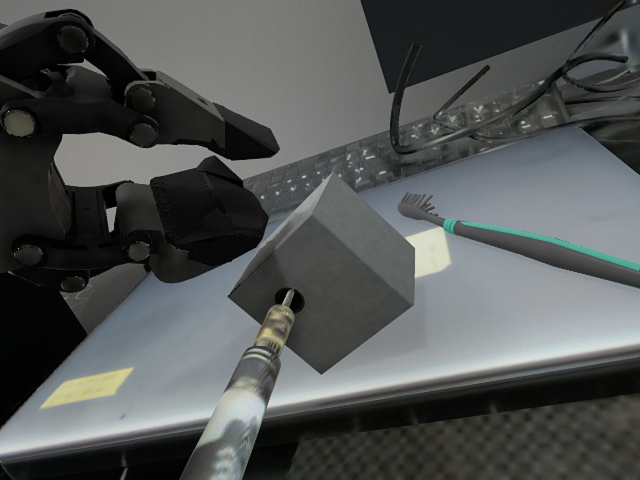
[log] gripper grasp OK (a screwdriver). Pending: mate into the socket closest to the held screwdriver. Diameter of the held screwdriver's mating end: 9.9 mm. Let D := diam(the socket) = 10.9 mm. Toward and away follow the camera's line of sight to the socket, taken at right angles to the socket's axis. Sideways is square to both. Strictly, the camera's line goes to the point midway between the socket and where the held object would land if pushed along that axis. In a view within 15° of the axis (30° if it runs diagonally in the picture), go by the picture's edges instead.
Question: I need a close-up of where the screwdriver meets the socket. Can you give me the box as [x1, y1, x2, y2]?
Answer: [220, 230, 350, 360]
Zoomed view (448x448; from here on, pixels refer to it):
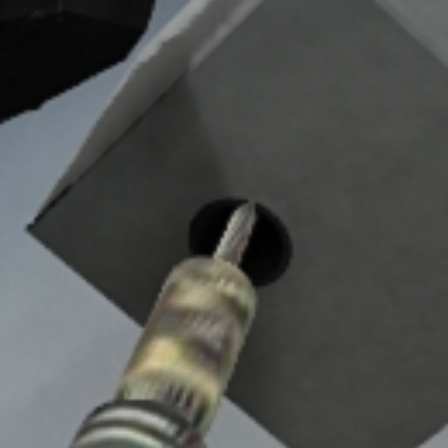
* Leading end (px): (252, 199)
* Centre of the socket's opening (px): (239, 244)
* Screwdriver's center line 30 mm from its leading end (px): (183, 360)
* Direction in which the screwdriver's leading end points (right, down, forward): [0.18, -0.46, 0.87]
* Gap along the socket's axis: 4 mm
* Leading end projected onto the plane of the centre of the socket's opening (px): (259, 182)
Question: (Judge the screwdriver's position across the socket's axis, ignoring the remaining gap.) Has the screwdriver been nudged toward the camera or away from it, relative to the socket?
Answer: Toward it
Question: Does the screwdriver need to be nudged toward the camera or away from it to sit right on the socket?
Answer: Away from it
